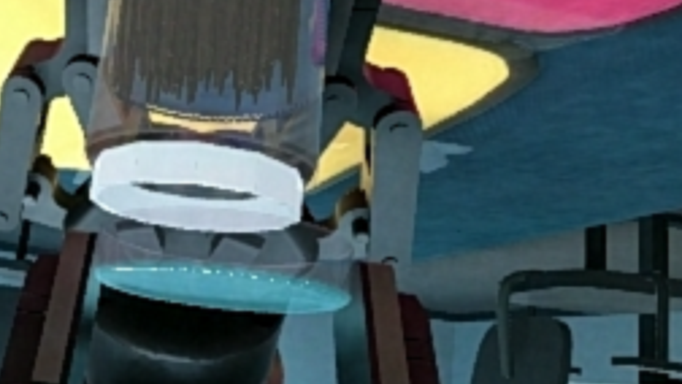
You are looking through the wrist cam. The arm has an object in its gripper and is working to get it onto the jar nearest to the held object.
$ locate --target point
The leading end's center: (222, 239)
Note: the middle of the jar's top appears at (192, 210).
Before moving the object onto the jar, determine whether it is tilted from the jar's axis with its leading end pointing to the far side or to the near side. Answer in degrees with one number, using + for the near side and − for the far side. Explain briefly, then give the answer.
If it were straight, the object would be seen about 79° from end-on
It's seen about 78° from end-on
Its back end leans 79 - 78 = 1° to the near side, so its leading end points to the far side
Answer: -1

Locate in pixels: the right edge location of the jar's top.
(298, 220)

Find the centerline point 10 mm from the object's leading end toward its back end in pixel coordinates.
(218, 284)

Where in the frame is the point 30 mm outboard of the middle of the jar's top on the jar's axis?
(177, 339)

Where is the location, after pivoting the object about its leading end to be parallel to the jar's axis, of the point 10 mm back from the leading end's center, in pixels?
(217, 284)

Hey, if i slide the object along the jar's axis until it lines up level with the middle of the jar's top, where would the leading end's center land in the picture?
(225, 208)
